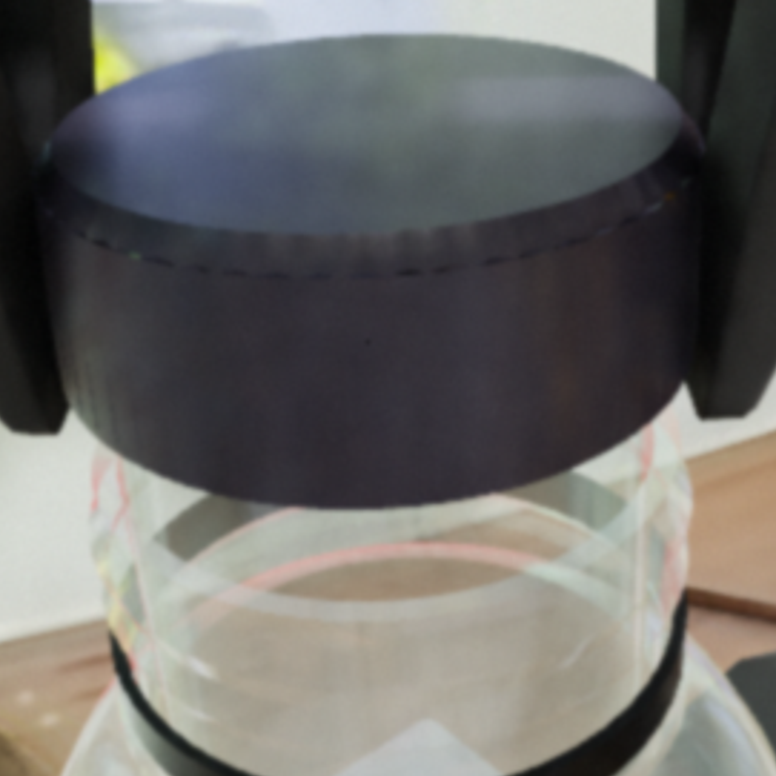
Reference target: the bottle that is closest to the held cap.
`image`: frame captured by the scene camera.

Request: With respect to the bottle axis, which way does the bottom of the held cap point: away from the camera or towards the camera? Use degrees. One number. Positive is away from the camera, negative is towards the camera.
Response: 0
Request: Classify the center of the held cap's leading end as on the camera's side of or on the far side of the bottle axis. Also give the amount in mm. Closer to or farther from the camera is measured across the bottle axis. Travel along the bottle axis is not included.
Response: 1.8 mm to the far side
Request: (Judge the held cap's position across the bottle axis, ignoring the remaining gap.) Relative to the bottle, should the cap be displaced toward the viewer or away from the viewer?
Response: Toward the viewer
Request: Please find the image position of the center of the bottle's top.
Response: x=384, y=431
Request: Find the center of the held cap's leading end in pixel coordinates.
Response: x=376, y=329
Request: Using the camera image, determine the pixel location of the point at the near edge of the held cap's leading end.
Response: x=388, y=510
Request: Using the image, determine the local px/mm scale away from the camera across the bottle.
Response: 8.4
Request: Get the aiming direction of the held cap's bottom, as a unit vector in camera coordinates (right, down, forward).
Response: [0.03, 0.94, 0.33]
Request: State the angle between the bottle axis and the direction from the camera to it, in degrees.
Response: 58
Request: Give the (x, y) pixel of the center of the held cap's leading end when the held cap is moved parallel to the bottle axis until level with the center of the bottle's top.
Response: x=382, y=416
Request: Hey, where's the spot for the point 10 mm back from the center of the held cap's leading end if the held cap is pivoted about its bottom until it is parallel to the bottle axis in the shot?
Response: x=366, y=176
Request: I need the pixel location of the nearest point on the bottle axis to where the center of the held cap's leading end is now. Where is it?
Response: x=378, y=343
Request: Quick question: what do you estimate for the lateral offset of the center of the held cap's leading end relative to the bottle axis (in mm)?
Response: 1.8
